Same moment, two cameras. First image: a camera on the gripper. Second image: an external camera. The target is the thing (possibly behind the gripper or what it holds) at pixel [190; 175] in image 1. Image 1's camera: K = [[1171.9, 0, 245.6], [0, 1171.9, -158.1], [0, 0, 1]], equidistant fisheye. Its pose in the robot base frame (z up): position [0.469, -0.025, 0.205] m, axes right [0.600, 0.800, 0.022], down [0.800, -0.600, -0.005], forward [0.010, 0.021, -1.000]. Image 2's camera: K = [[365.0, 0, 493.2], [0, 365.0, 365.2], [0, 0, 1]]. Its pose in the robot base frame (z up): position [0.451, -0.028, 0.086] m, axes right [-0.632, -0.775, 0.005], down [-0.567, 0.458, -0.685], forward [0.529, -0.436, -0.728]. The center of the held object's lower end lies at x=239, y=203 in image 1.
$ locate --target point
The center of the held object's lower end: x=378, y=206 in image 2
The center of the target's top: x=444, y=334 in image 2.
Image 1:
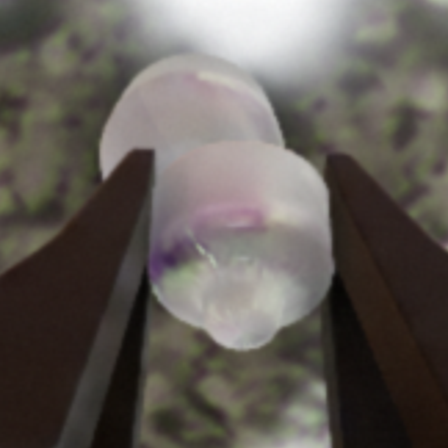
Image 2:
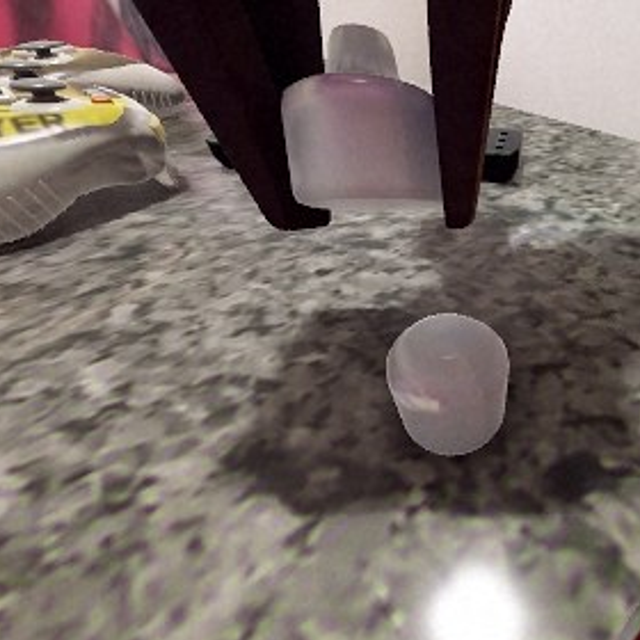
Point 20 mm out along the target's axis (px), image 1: x=187, y=215
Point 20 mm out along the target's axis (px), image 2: x=434, y=253
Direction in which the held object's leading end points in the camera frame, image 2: [0.02, 0.94, 0.33]
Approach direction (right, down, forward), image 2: [-0.01, 0.69, 0.73]
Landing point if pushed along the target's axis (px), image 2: x=411, y=351
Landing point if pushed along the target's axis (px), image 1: x=236, y=142

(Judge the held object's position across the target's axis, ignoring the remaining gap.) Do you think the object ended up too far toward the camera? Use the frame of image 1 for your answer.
Yes

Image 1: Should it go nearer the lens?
No

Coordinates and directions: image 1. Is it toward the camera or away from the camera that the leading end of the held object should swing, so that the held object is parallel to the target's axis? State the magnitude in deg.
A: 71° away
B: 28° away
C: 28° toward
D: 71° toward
B

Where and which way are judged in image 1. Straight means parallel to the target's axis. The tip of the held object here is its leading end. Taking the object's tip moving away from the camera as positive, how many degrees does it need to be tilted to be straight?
28°

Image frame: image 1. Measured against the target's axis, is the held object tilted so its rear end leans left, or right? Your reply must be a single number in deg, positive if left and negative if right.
-1

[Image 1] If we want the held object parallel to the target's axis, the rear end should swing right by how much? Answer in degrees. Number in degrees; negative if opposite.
-1

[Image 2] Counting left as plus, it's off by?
7.8 mm

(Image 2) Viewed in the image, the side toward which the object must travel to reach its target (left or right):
Right

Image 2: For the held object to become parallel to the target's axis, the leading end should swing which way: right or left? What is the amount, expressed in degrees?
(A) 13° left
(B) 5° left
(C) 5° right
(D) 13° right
C

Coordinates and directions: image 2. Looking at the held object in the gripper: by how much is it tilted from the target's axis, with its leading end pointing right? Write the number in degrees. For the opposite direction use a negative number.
-5

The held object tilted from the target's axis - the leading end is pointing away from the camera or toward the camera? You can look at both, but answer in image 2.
Toward

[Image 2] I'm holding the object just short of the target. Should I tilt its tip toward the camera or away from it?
Away from the camera.
